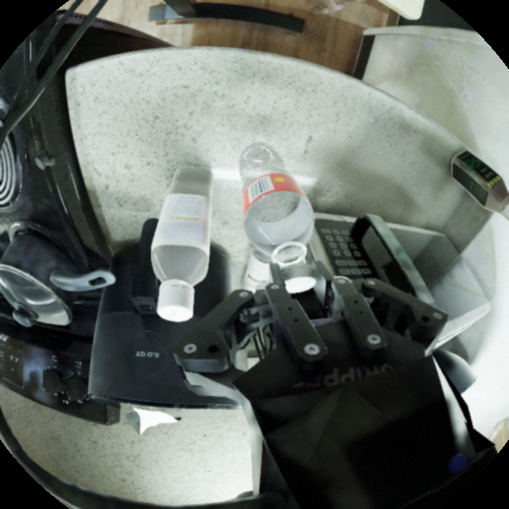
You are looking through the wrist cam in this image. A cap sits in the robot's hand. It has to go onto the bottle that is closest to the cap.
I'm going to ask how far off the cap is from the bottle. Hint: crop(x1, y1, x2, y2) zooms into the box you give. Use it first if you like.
crop(230, 220, 330, 320)
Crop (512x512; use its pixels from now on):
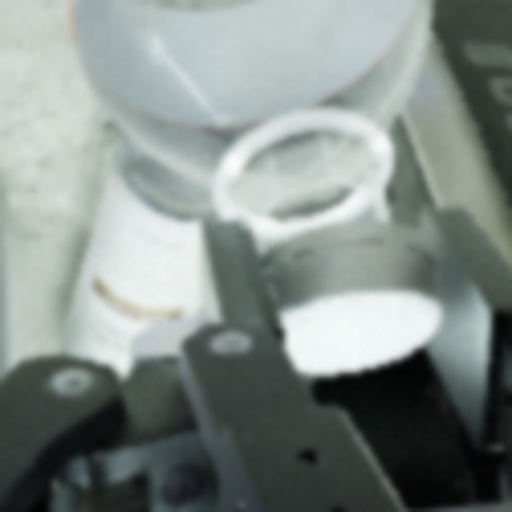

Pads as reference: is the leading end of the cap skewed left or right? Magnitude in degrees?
Left, 1 degree
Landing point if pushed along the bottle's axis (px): (332, 243)
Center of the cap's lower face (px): (339, 268)

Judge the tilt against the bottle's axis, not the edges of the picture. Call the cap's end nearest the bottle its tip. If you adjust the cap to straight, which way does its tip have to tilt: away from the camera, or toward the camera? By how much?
Away from the camera, 6 degrees

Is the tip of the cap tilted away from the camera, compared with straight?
No

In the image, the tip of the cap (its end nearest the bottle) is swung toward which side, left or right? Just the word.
right
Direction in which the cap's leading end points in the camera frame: [-0.06, -0.83, 0.55]
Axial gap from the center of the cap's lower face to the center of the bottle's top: 4.7 mm

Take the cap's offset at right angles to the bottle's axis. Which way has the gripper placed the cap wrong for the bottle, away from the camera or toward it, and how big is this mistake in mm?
Away from the camera, 4.6 mm.

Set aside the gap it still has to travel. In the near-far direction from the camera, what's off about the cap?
It's too far from the camera.
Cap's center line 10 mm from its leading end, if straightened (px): (355, 323)

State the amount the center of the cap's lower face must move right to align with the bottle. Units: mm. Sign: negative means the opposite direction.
-1.3

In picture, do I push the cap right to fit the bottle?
No
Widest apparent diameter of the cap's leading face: 188 px
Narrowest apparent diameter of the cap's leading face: 87 px
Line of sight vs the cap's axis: 62 degrees
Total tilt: 8 degrees
